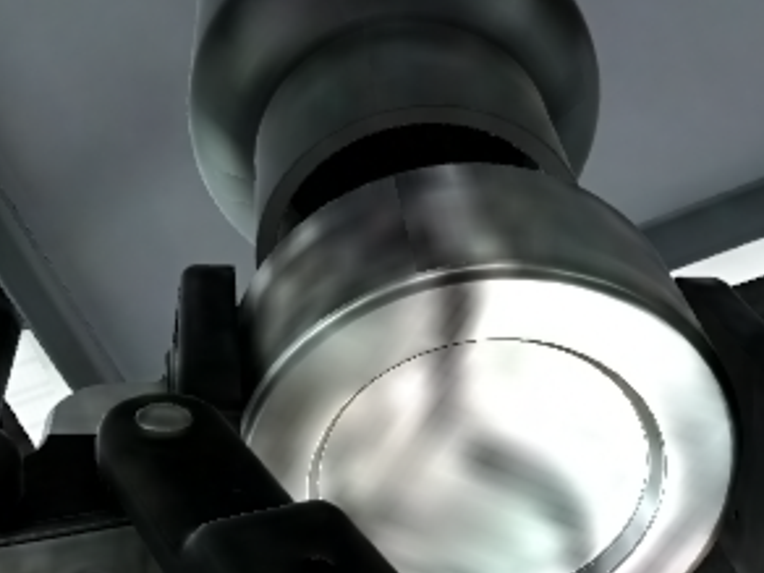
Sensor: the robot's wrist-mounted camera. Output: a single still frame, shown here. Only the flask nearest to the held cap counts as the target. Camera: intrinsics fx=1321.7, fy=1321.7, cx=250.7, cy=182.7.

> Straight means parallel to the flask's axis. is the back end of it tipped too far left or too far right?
right

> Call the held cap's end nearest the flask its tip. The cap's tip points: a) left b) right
a

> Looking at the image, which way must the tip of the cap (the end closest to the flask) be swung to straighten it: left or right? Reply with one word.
right

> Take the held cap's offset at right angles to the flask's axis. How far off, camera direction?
2.5 mm too close to the camera.

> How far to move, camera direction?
2.5 mm away from the camera.

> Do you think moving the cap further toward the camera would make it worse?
Yes

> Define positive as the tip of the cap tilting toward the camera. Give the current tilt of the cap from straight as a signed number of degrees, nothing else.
-2

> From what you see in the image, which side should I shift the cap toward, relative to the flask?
The left

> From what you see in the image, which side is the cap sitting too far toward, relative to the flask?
The right
